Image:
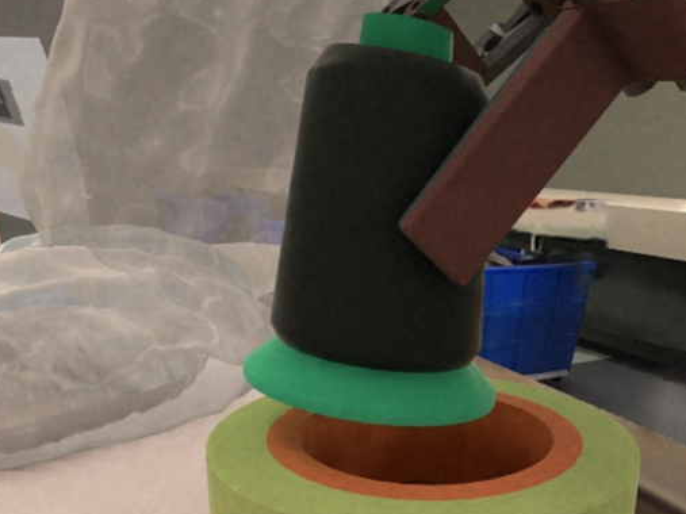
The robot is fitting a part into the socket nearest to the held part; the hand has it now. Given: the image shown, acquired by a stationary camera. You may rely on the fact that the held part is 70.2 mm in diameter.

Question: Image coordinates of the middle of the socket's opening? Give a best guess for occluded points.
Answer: (427, 430)
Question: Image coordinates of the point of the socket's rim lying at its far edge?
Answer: (423, 391)
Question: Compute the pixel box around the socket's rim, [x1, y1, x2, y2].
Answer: [297, 391, 553, 484]
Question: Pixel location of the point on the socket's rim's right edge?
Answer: (553, 431)
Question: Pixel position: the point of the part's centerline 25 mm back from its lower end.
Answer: (384, 294)
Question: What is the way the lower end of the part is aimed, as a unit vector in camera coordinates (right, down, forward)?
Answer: [-0.16, 0.95, 0.25]
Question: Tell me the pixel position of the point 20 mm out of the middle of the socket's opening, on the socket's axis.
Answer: (429, 360)
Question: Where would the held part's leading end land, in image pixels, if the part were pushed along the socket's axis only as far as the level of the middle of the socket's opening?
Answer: (372, 421)
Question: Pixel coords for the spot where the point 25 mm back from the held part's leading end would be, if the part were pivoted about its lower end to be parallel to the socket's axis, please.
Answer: (373, 293)
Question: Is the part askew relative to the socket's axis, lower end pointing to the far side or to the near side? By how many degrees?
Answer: 1° to the near side
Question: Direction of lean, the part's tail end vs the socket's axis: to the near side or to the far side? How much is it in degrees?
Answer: 1° to the far side
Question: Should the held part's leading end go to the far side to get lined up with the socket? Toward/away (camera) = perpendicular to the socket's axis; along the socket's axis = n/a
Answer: no
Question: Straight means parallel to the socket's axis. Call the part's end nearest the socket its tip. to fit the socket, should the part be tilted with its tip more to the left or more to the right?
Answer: right
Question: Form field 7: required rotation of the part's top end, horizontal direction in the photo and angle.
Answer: Left, 7°
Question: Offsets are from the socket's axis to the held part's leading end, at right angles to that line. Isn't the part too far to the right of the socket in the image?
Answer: No
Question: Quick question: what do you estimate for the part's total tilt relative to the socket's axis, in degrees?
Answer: 7
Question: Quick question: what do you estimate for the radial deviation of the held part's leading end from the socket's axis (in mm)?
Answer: 16.8
